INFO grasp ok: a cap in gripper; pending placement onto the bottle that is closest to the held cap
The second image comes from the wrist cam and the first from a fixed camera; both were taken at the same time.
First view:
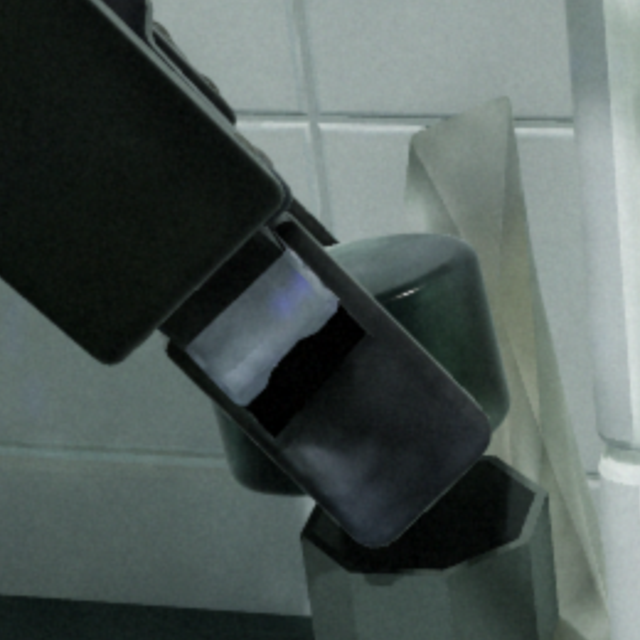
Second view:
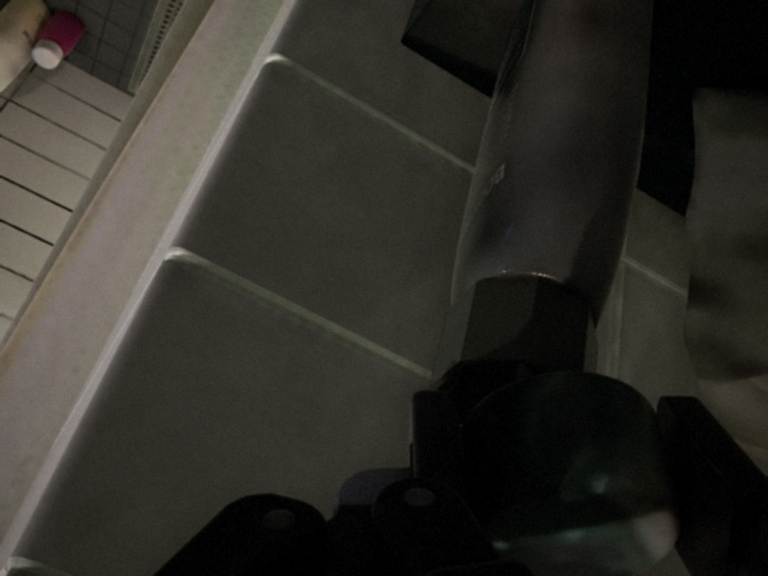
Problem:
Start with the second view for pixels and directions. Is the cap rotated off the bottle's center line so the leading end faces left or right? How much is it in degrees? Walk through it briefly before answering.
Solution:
Leading end at [555, 427]
20 mm back along its center line: [571, 527]
If it were straight, that would be at [543, 529]
The difference has a component of 26.7 px right
At about 6.11 px/mm, that's 26.7 / 6.11 = 4.4 mm
Its back end leans asin(4.4 / 20) = 13° that way, so its leading end points left
=> 13° left

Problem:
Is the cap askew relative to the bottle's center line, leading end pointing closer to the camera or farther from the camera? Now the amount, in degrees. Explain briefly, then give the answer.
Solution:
If it were straight, the cap would be seen about 59° from end-on
It's seen about 56° from end-on
Its back end leans 59 - 56 = 3° closer to the camera, so its leading end points farther from the camera
=> 3° farther

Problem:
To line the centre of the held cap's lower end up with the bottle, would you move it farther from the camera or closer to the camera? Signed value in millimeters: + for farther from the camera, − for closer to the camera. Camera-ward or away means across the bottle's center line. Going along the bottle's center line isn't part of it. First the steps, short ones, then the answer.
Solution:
The second view: leading end at [555, 427], bottle at [510, 405]
The first view: leading end at [371, 448], bottle at [423, 511]
Let g be the gap along the axis, d the offset away from the second view's camera, and s the offset to the right in the second view
s ≈ 8.8 mm
In the second view it looks 2.6 mm out along the axis: 0.85 g + 0.53 d - 0.02 s = 2.6
In the first view it looks -5.7 mm across the axis (right is positive): 0.97 d - 0.23 s = -5.7
Solving: g = 5.6 mm, d = -3.8 mm
=> 3.8
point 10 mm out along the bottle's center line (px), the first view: [416, 441]
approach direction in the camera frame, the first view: [0.09, 0.86, 0.49]
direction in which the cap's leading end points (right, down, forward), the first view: [0.22, 0.92, 0.31]
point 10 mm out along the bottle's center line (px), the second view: [503, 451]
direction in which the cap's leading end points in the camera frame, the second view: [0.00, -0.72, 0.69]
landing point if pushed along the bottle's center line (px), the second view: [558, 402]
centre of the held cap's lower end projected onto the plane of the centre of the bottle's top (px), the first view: [376, 486]
